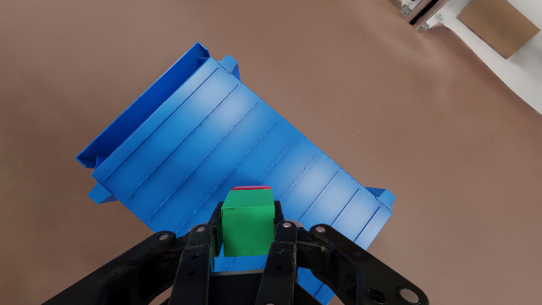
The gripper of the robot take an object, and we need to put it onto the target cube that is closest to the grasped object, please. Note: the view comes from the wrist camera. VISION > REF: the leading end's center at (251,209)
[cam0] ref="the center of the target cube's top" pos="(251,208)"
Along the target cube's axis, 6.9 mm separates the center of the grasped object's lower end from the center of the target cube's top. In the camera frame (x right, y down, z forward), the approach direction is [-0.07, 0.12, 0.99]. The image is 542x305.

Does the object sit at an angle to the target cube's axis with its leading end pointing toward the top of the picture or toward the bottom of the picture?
Up
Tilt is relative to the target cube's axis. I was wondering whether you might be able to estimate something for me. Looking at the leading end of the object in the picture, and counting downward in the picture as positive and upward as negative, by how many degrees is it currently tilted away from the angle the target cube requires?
-14.9°
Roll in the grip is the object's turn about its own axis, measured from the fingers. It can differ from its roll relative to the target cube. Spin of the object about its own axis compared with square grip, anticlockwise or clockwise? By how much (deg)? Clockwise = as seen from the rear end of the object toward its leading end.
Clockwise, 1.2°
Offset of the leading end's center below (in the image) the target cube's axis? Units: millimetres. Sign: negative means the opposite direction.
-0.1
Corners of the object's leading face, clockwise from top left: (229,190), (272,188), (272,227), (231,229)
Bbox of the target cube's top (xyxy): [231, 187, 272, 229]
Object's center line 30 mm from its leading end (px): (249,228)
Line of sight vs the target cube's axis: 9.3°
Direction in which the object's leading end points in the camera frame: [-0.04, -0.14, 0.99]
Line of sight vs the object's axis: 24.6°
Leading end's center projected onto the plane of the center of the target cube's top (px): (252,208)
